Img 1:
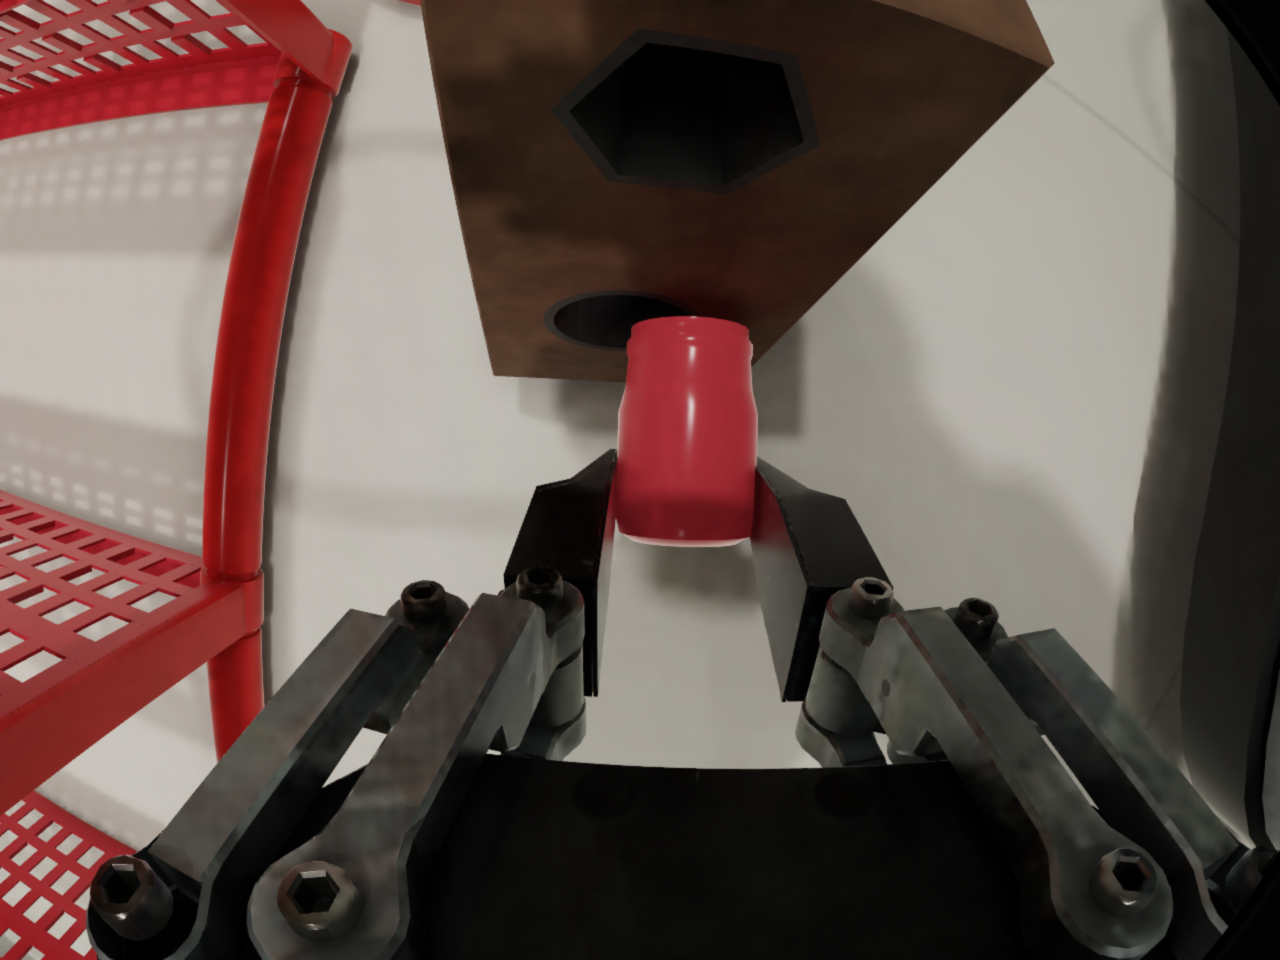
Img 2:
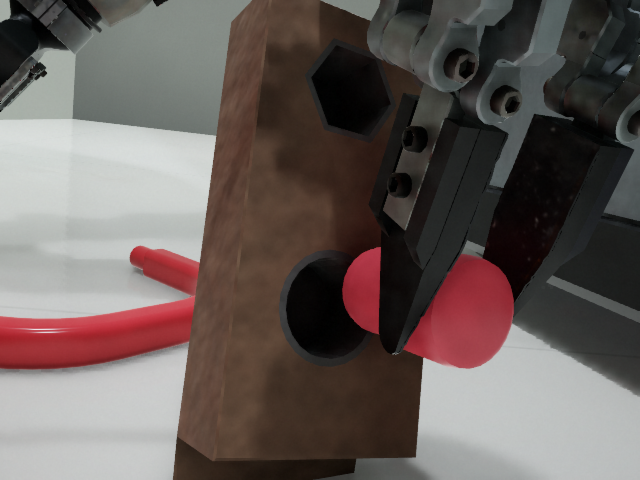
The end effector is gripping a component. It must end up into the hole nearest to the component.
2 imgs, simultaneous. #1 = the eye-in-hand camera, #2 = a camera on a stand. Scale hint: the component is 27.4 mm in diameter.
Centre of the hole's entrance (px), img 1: (622, 323)
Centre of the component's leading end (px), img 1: (690, 330)
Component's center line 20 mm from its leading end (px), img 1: (687, 429)
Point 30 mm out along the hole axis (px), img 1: (618, 464)
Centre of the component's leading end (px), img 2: (376, 288)
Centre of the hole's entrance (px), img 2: (331, 307)
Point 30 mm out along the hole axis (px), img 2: (394, 310)
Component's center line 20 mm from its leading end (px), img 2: (419, 299)
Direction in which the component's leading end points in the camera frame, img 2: [-0.49, -0.08, 0.87]
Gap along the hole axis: 3.3 mm
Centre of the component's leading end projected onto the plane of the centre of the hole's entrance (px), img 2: (370, 288)
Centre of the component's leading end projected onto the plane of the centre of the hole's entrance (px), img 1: (690, 315)
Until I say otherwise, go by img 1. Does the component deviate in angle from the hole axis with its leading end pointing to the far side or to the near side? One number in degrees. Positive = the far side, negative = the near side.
-9
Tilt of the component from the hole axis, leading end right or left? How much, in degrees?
Right, 1 deg
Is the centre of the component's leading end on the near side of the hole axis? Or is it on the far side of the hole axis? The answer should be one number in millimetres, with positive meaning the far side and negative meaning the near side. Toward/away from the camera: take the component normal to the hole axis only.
-5.0
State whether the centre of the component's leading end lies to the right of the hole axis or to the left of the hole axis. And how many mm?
Right, 13.8 mm
